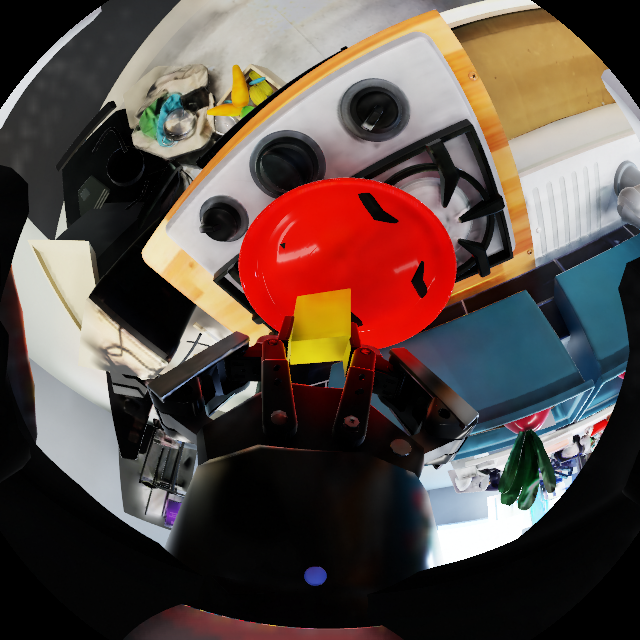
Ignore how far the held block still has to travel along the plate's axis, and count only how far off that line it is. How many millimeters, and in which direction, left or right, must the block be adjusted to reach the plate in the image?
18.8 mm, right
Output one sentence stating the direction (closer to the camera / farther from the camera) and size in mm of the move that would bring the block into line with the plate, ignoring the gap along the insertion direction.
Move it 4.5 mm farther from the camera.
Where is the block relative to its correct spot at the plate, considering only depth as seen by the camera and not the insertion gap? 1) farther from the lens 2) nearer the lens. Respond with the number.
2
